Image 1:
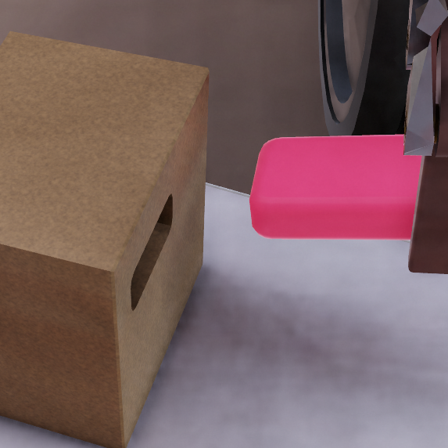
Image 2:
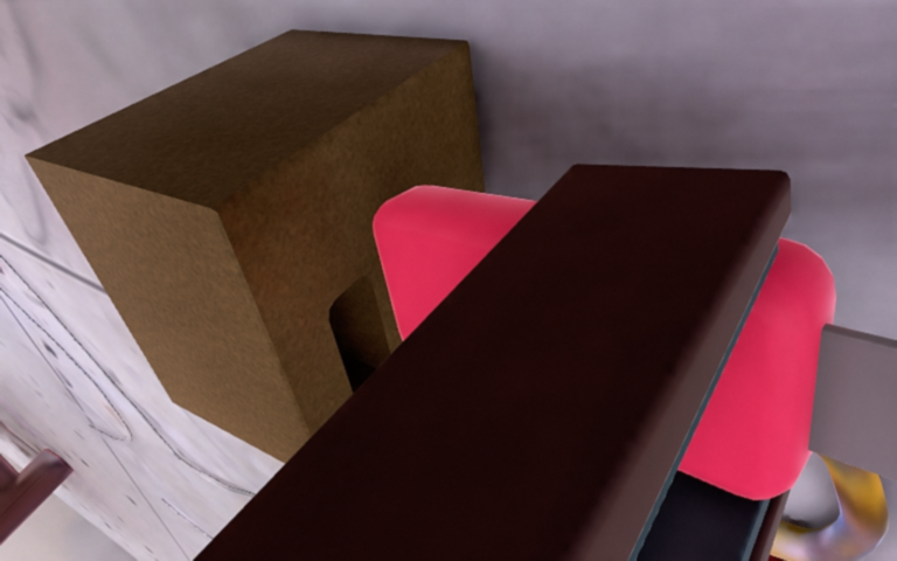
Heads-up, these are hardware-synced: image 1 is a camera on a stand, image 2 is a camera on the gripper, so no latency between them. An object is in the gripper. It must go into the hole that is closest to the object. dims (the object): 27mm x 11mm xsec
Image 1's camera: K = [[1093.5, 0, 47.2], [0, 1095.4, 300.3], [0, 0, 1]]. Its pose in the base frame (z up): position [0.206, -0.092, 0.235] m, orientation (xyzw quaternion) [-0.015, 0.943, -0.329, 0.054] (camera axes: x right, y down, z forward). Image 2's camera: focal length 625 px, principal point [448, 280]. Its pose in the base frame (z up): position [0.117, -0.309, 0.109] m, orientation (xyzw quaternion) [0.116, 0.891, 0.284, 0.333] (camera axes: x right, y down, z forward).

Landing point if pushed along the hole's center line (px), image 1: [186, 172]
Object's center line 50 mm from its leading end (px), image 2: [730, 364]
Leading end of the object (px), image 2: [405, 269]
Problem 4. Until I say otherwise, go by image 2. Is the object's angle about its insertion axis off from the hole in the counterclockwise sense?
No.
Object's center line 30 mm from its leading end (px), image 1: [392, 186]
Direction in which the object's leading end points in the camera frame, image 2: [-0.71, -0.21, 0.67]
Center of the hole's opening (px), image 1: [152, 251]
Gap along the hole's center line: 16 mm
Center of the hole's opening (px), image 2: [364, 345]
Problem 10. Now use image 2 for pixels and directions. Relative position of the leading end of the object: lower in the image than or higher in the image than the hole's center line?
Higher
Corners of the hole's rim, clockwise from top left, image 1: [172, 188], [172, 225], [131, 316], [130, 279]
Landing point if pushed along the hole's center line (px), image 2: [327, 247]
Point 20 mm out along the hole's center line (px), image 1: [240, 272]
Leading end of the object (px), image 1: [255, 187]
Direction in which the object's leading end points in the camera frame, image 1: [-0.94, -0.02, 0.33]
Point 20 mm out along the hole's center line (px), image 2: [450, 377]
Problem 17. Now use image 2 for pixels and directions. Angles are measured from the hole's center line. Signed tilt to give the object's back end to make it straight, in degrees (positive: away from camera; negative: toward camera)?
+13°
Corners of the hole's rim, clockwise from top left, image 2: [325, 309], [368, 269], [396, 374], [360, 415]
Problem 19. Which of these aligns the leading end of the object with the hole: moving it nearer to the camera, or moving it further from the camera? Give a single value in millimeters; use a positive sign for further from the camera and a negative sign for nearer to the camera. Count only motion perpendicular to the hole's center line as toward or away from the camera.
20
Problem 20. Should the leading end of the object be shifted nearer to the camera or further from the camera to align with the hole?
Further
